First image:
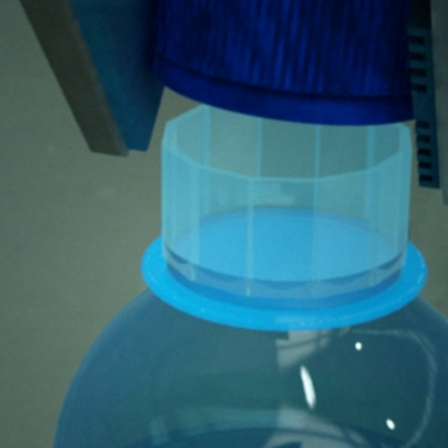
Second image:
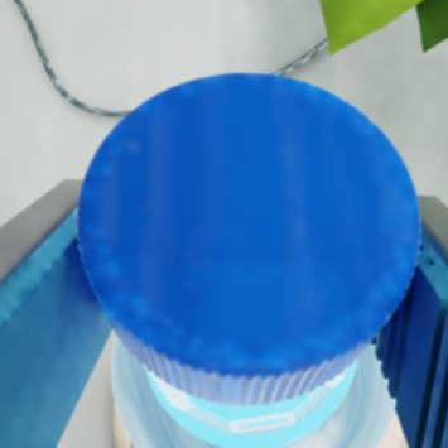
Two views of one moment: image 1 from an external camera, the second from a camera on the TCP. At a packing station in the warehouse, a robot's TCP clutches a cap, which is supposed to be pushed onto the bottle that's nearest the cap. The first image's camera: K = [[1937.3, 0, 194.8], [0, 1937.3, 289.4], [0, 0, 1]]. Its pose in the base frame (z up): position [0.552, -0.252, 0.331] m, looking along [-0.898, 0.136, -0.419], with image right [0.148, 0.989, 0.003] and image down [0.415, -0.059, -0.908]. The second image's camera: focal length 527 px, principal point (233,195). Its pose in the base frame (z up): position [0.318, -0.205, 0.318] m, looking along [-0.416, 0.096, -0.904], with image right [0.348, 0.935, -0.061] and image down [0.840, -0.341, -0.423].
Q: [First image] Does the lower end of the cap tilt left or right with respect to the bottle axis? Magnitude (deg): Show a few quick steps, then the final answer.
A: Lower end at (294,87)
10 mm back along its center line: (303,18)
If it were straight, that would be at (296,19)
The difference has a component of 6.8 px right
At about 7.12 px/mm, that's 6.8 / 7.12 = 1.0 mm
Its rear end leans asin(1.0 / 10) = 6° that way, so its lower end points left
So: 6 deg left
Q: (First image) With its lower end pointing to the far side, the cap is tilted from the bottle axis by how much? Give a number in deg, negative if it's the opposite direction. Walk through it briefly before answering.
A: If it were straight, the cap would be seen about 71° from end-on
It's seen about 76° from end-on
Its rear end leans 76 - 71 = 5° to the far side, so its lower end points to the near side
So: -5
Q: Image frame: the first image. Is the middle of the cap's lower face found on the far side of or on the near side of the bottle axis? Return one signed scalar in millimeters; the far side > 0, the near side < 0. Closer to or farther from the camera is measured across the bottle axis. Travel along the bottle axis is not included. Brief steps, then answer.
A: The first image: lower end at (294,87), bottle at (286,136)
The second image: lower end at (243,263), bottle at (244,305)
Let g be the gap along the axis, d the offset away from the first image's camera, and s the offset to the right in the first image
s ≈ 1.0 mm
In the first image it looks 6.9 mm out along the axis: 0.94 g + 0.35 d = 6.9
In the second image it looks 6.0 mm out along the axis: 0.23 g + 0.97 d - 0.02 s = 6.0
Solving: g = 5.5 mm, d = 4.9 mm
So: 4.9
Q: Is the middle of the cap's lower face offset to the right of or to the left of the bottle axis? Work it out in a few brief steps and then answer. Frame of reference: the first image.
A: Lower end at (294,87), bottle at (286,136)
Gap along the axis ≈ 5.5 mm
Pushed straight on, it lands at (293,124)
Its miss has a component of 6.7 px right
Scale that way ≈ 7.02 px/mm
Offset = 6.7 / 7.02 = 1.0 mm
So: right
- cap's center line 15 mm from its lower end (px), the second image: (247,216)
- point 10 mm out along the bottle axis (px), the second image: (241,288)
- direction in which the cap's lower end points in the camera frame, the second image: [-0.02, 0.51, 0.86]
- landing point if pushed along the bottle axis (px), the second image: (245,274)
